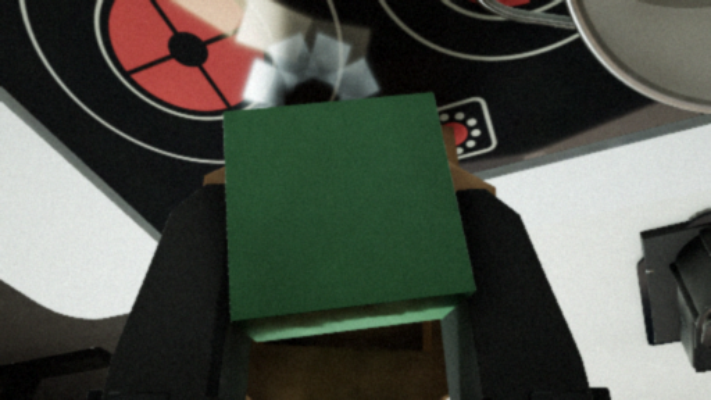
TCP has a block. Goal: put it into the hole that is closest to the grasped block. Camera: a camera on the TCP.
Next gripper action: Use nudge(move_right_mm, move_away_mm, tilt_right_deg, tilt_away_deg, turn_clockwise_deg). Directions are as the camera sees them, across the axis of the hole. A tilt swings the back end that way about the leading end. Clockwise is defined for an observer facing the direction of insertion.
nudge(0.9, -0.2, -1, 0, 10)
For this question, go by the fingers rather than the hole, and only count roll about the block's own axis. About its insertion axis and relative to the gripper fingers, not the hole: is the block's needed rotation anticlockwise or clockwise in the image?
clockwise
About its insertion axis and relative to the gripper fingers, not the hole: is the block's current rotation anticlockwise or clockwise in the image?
anticlockwise
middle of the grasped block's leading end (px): (341, 241)
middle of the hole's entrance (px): (346, 262)
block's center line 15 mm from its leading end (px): (341, 217)
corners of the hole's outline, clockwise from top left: (270, 184), (429, 190), (431, 351), (252, 343)
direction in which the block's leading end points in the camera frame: [-0.03, 0.37, 0.93]
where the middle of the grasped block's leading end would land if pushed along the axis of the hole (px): (342, 261)
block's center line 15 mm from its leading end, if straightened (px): (339, 217)
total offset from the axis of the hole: 0.9 mm
